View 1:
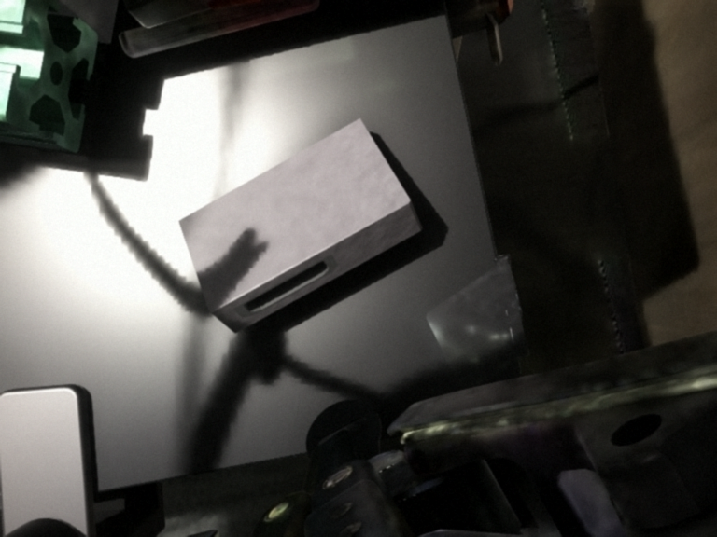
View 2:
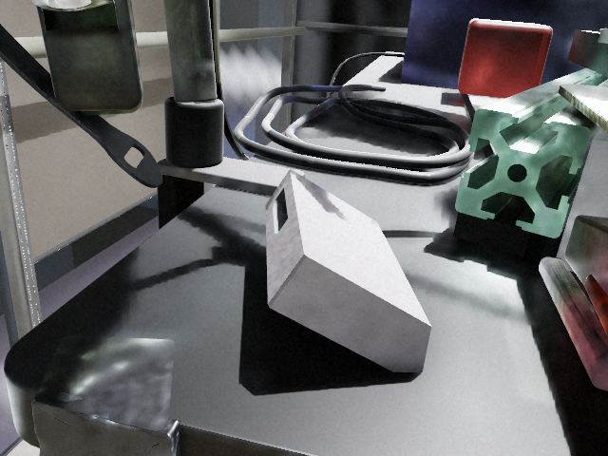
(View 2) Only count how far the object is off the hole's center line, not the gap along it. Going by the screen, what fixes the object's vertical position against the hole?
Bring it higher

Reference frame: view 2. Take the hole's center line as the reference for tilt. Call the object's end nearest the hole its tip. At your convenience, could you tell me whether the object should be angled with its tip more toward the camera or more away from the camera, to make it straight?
Toward

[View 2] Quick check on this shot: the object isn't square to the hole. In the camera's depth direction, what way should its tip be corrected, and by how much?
Toward the camera, 7°

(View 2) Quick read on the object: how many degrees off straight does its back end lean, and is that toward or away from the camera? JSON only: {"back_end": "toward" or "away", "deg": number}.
{"back_end": "toward", "deg": 7}

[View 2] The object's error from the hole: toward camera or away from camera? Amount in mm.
Away from camera, 7.9 mm.

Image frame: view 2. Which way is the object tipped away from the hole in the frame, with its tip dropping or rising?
dropping
